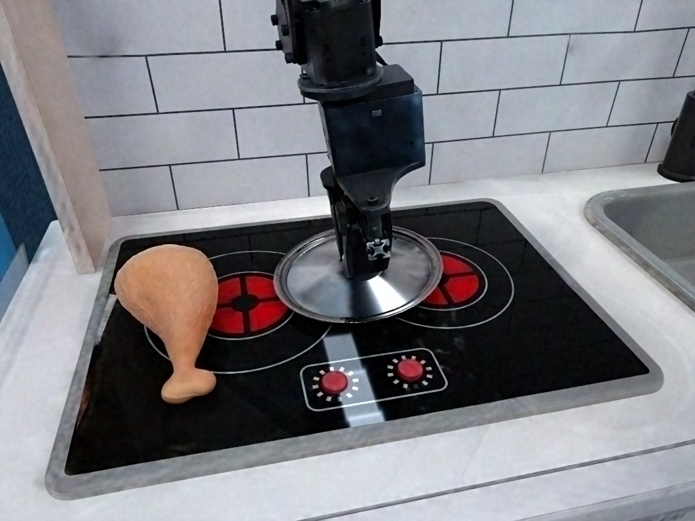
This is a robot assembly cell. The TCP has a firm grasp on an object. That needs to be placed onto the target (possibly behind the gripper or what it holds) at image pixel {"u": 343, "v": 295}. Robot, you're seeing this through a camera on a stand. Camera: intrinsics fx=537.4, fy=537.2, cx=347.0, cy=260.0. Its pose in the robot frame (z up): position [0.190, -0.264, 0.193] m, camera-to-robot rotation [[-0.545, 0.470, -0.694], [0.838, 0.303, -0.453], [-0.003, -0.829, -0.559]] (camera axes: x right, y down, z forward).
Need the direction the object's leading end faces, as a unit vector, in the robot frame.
[-0.06, 0.09, -0.99]
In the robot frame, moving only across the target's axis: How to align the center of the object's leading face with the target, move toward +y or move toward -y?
+y
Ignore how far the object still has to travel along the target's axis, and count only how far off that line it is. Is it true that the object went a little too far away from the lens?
Yes
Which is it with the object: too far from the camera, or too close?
Too far from the camera, 15 mm.
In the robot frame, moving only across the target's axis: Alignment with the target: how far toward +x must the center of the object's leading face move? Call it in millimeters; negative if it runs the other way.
17
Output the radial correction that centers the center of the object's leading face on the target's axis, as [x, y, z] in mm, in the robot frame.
[17.2, 1.1, 0.0]
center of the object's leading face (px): (357, 272)
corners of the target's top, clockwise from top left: (121, 239), (490, 199), (654, 373), (60, 479)
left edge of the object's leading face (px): (285, 278)
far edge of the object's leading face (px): (357, 233)
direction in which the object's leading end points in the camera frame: [0.11, 0.82, 0.56]
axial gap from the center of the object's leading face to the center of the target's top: 6 mm
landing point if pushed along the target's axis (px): (357, 280)
